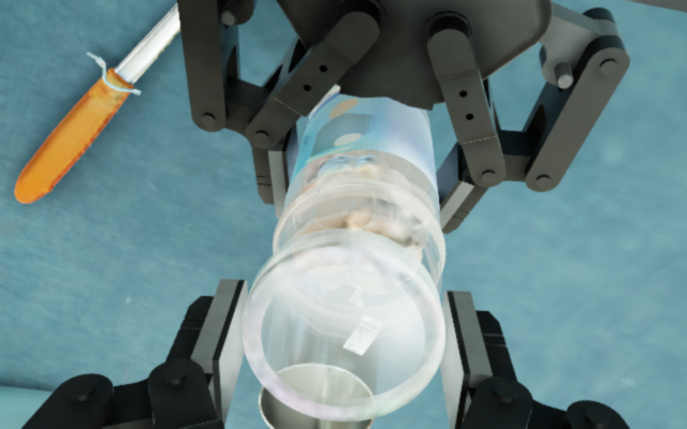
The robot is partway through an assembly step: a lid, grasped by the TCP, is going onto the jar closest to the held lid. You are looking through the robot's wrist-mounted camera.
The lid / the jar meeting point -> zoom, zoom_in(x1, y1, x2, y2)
zoom_in(140, 79, 490, 429)
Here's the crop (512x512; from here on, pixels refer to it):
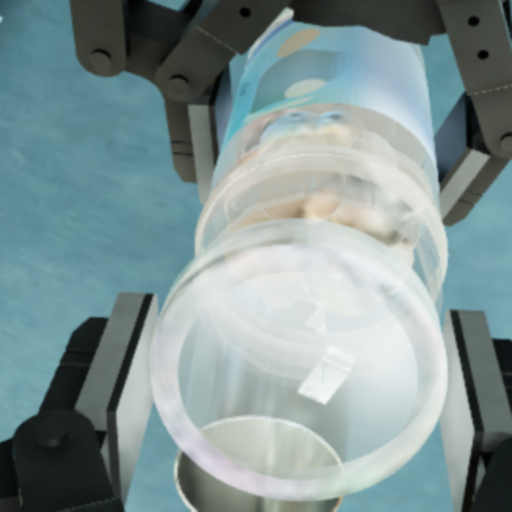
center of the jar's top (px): (313, 294)
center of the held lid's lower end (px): (299, 350)
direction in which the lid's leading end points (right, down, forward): [0.04, -0.36, 0.93]
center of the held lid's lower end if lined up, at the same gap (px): (310, 339)
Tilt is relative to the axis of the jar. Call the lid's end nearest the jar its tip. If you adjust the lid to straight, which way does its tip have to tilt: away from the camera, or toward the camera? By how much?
Toward the camera, 10 degrees
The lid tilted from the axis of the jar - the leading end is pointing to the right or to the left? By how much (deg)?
0 degrees
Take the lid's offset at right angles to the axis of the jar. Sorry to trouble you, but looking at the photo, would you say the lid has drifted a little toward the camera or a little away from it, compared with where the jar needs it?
away
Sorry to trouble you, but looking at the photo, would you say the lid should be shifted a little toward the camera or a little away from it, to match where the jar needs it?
toward
